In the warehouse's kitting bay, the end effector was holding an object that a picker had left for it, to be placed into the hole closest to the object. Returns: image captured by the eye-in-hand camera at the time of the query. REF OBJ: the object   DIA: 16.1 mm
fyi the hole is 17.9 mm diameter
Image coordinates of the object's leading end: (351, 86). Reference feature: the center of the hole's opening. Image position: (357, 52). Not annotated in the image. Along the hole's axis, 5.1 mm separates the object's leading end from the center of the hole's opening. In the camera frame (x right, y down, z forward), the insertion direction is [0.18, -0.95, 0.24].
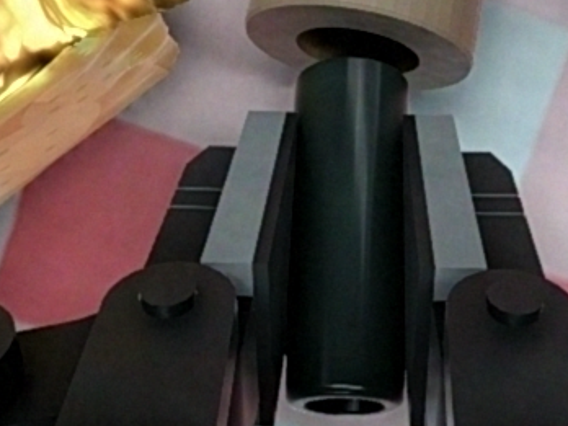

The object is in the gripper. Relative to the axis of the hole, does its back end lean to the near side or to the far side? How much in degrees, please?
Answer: near side, 15 degrees
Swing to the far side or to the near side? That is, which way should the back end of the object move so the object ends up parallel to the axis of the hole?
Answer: far side
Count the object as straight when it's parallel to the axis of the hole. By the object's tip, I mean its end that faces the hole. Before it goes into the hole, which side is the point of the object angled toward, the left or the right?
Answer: It's angled toward the left.
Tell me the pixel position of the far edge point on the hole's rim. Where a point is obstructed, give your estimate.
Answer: (354, 71)
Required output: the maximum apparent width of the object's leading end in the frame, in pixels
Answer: 115 px
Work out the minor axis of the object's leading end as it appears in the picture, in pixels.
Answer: 60 px
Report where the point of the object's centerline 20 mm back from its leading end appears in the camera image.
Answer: (348, 218)
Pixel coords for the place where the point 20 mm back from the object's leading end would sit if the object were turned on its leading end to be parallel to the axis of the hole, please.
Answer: (324, 225)
